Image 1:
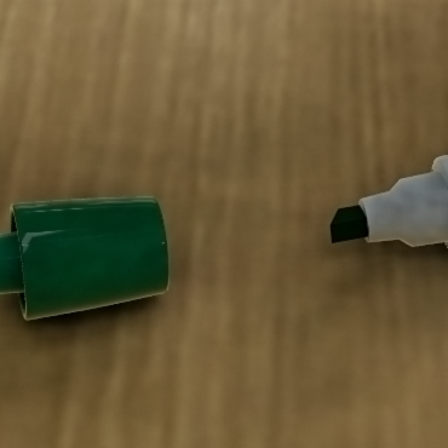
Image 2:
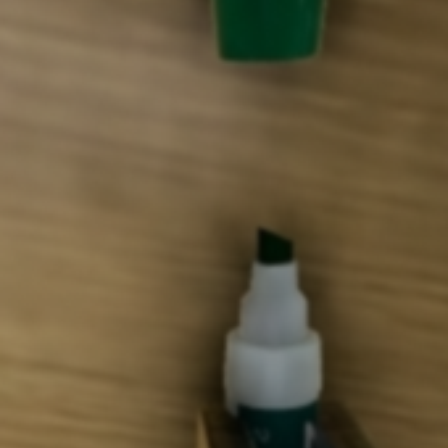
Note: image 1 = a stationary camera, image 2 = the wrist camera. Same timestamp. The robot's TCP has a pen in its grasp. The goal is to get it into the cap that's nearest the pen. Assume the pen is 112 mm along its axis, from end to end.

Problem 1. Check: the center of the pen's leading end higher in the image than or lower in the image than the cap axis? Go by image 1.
Lower
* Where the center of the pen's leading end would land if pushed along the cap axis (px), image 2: [272, 54]
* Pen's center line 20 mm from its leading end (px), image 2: [267, 339]
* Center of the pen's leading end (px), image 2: [269, 227]
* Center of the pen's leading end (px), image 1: [328, 230]
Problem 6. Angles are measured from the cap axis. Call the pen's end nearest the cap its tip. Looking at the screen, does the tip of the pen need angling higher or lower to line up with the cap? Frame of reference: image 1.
Higher
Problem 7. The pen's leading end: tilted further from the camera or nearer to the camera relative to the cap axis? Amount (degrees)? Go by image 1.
5° further
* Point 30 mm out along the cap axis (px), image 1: [344, 221]
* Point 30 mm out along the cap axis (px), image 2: [265, 243]
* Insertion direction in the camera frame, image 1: [-0.99, 0.12, -0.05]
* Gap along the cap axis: 27.9 mm
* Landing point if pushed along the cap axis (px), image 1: [159, 251]
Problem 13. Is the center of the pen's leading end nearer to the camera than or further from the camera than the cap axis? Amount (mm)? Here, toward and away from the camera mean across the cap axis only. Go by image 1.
2.4 mm further
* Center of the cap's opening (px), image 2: [267, 56]
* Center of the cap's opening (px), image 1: [160, 244]
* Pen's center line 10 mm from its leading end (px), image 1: [389, 218]
